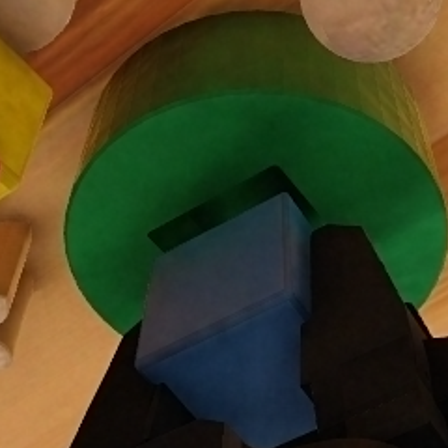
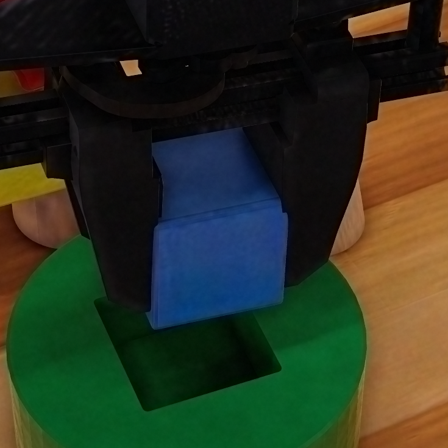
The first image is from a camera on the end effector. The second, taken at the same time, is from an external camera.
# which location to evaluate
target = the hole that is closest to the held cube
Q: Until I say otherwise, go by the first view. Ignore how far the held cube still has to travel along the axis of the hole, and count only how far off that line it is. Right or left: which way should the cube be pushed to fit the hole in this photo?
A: It should be pushed to the left.
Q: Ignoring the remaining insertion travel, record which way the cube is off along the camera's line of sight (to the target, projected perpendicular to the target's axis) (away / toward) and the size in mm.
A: Toward, 5.9 mm
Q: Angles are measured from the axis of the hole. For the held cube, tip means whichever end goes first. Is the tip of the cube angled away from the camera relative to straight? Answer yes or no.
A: yes
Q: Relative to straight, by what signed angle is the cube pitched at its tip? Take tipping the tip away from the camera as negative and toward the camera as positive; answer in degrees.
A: -6°
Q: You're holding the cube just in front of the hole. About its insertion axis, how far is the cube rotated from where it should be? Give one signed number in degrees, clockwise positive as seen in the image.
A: +3°
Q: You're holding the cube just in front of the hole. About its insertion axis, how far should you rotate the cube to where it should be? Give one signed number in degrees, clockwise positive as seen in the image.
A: -3°
